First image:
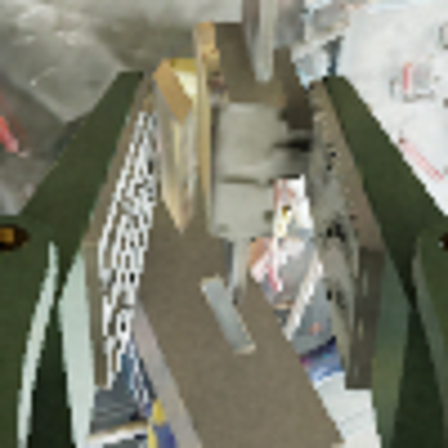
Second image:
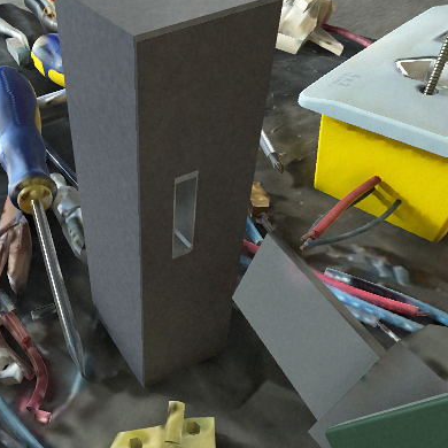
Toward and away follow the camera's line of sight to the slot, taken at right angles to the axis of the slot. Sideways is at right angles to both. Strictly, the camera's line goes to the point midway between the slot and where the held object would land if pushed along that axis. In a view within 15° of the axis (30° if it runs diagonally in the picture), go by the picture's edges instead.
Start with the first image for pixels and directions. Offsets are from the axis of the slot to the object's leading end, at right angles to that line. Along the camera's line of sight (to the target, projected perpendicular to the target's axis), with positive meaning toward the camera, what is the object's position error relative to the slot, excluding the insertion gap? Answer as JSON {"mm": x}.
{"mm": 3.5}
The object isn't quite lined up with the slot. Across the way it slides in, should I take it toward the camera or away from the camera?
away
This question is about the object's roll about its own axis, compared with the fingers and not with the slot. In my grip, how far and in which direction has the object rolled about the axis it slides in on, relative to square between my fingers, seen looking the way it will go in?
9° counterclockwise
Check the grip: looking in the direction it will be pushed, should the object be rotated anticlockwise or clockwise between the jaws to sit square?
It should be rotated clockwise between the jaws.
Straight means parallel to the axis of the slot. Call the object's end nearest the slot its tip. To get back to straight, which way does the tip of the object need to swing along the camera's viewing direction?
Away from the camera
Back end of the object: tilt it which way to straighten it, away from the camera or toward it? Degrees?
Toward the camera, 6°
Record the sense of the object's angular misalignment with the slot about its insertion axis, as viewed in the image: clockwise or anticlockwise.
clockwise
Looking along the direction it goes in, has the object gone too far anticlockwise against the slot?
No
